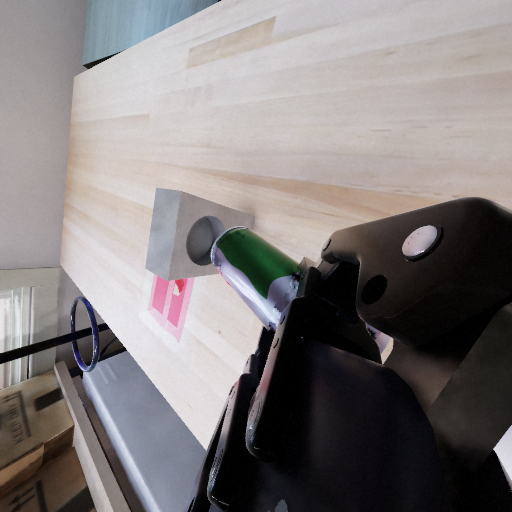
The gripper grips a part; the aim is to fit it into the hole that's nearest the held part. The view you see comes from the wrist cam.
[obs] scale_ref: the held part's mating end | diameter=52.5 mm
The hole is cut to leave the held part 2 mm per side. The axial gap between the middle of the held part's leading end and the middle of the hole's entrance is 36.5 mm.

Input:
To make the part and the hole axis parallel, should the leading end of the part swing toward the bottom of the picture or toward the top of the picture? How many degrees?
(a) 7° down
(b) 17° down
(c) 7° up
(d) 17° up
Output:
b
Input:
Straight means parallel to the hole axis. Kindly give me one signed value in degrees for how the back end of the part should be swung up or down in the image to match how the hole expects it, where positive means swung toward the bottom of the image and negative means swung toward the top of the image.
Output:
-17°
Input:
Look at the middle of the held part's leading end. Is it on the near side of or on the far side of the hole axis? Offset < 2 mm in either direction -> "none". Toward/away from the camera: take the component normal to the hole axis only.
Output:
none
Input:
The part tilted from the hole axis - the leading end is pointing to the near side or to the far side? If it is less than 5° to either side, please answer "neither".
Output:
far side
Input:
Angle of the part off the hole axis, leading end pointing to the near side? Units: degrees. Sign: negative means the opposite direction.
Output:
-10
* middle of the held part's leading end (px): (233, 249)
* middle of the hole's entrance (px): (208, 241)
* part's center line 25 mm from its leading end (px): (248, 262)
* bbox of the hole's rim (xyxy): [186, 215, 225, 265]
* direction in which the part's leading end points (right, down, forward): [-0.61, -0.50, 0.61]
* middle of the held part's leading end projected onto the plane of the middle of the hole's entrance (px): (208, 241)
